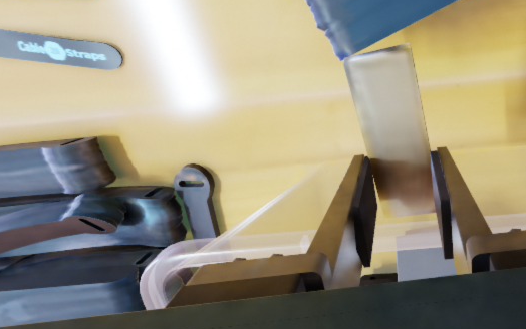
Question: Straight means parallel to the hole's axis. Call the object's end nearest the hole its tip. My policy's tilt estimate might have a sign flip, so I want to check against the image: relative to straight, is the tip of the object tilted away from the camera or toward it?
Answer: The tip is tilted toward the camera.
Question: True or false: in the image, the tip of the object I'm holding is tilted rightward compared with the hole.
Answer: False
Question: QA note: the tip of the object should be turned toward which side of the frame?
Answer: Right
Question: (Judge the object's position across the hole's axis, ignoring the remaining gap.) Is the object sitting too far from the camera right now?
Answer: Yes
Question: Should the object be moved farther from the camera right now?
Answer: No
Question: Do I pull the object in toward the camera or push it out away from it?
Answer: Pull it in toward the camera, 2.7 mm.
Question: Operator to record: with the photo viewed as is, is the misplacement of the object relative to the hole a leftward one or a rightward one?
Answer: Rightward
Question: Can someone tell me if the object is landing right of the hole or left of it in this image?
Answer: It's landing right of it.
